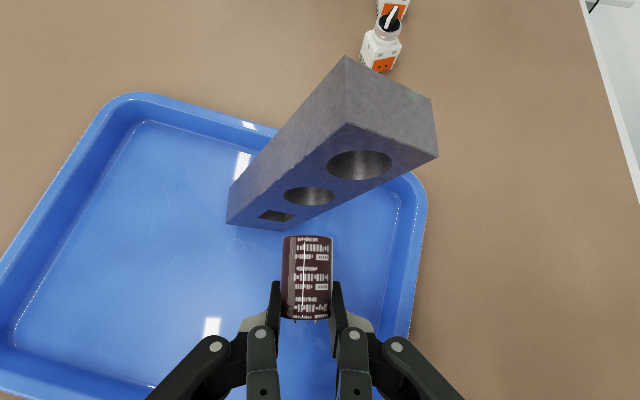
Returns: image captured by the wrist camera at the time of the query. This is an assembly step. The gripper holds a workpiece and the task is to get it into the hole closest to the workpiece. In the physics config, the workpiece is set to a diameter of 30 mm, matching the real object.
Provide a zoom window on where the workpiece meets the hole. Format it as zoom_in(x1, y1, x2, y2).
zoom_in(160, 100, 420, 360)
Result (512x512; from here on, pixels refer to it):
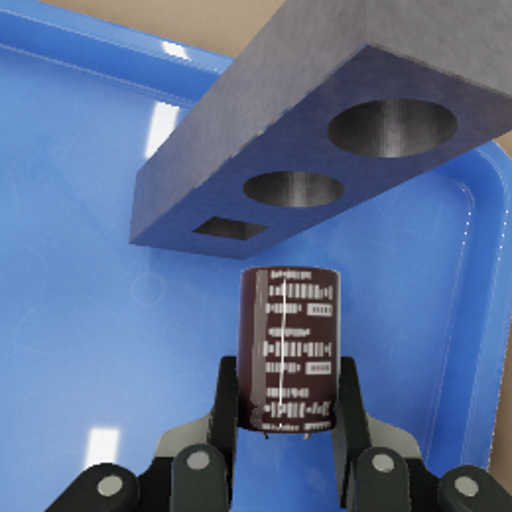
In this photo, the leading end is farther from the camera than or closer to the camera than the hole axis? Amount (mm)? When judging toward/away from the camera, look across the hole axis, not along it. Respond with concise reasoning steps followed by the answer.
Leading end at (291, 270), hole at (293, 190)
Gap along the axis ≈ 30.7 mm
Pushed straight in, it lands at (292, 176)
Its miss has a component of 14.6 px closer to the camera
Scale that way ≈ 1.11 px/mm
Offset = 14.6 / 1.11 = 13.2 mm
=> closer, 13.2 mm
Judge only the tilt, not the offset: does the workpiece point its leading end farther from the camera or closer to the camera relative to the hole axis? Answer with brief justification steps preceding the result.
If it were straight, the workpiece would be seen about 77° from end-on
It's seen about 85° from end-on
Its rear end leans 85 - 77 = 8° farther from the camera, so its leading end points closer to the camera
=> closer
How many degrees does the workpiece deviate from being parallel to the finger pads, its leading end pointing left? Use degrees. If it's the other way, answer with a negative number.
1
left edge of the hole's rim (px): (242, 189)
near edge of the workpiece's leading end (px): (290, 265)
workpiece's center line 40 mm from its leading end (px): (286, 410)
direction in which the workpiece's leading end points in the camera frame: [0.02, -0.98, 0.22]
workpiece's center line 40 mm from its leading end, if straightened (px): (288, 412)
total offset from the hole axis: 13.1 mm
